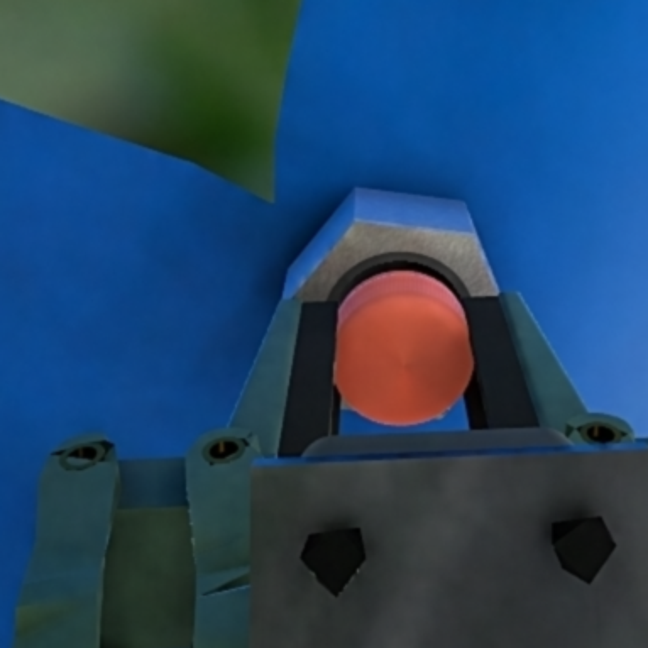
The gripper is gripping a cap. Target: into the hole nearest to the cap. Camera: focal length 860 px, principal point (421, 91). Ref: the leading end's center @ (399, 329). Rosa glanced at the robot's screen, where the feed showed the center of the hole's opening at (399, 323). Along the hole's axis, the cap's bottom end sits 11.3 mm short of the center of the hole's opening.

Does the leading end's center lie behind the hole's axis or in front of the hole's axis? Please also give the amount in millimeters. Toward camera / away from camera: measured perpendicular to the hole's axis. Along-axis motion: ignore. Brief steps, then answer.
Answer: Leading end at (399, 329), hole at (399, 323)
Gap along the axis ≈ 11.3 mm
Pushed straight in, it lands at (397, 304)
Its miss has a component of 18.7 px toward the viewer
Scale that way ≈ 4.11 px/mm
Offset = 18.7 / 4.11 = 4.5 mm
So: 4.5 mm in front

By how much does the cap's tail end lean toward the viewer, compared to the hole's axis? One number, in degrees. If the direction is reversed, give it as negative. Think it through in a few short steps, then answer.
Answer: If it were straight, the cap would be seen about 28° from end-on
It's seen about 27° from end-on
Its tail end leans 28 - 27 = 1° toward the viewer, so its leading end points away from the viewer
So: 1

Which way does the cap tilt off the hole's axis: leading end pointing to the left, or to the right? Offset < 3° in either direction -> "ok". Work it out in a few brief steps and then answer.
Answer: Leading end at (399, 329)
10 mm back along its center line: (402, 353)
If it were straight, that would be at (401, 353)
The difference has a component of 0.8 px to the right
At about 5.05 px/mm, that's 0.8 / 5.05 = 0.2 mm
Its tail end leans asin(0.2 / 10) = 1° that way, so its leading end points to the left
So: ok
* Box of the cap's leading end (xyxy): [334, 268, 464, 388]
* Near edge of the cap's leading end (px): (394, 268)
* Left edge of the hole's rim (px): (332, 329)
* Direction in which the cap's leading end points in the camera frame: [-0.08, -0.20, 0.98]
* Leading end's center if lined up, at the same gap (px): (401, 349)
